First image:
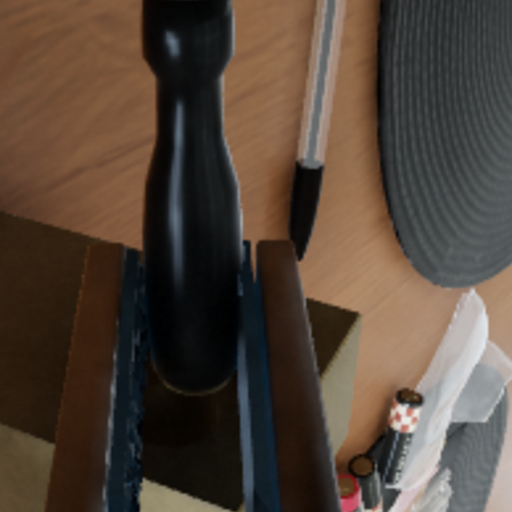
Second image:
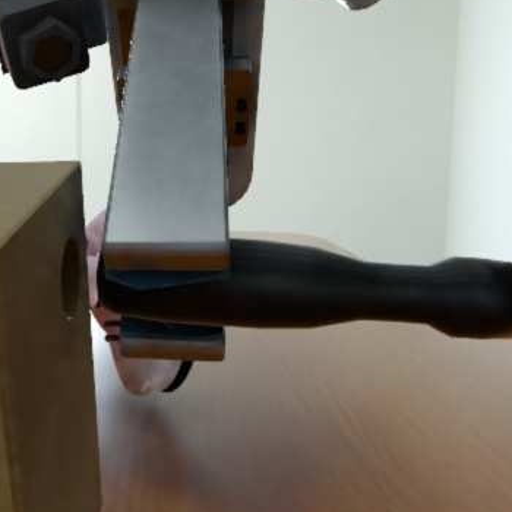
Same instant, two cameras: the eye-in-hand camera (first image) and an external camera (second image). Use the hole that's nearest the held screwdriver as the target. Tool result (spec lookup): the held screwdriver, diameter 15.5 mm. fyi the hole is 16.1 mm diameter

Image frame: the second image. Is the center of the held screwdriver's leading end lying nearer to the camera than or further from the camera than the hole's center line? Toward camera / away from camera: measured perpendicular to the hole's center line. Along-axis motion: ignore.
Nearer

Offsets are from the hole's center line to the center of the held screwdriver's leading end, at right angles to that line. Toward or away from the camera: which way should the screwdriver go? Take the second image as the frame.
Away from the camera

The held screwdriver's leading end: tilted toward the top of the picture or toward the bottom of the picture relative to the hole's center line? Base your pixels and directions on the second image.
Up

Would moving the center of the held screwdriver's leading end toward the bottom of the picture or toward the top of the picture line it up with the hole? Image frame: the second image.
Down

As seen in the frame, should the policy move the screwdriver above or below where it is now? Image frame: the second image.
Below

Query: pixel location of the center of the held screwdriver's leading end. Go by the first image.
[195, 378]

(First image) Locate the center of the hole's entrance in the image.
[172, 413]

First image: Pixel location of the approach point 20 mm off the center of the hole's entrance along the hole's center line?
[169, 320]

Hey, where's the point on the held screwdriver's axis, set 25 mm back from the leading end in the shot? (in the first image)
[193, 250]

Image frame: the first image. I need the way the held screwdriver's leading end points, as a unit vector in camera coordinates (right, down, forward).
[0.03, 0.81, 0.59]

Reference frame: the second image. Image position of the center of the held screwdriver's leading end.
[97, 273]

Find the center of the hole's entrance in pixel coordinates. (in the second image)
[71, 277]

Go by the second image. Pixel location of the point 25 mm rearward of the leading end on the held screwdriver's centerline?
[239, 282]

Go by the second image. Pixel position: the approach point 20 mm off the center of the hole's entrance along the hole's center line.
[176, 280]

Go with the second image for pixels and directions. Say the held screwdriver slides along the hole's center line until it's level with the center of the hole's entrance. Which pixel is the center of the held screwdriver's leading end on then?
[65, 272]

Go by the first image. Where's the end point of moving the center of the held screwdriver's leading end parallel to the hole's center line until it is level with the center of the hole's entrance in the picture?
[196, 404]

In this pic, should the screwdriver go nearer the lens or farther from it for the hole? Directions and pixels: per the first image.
Nearer

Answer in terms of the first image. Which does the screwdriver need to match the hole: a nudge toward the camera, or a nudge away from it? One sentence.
It needs a nudge toward the camera.
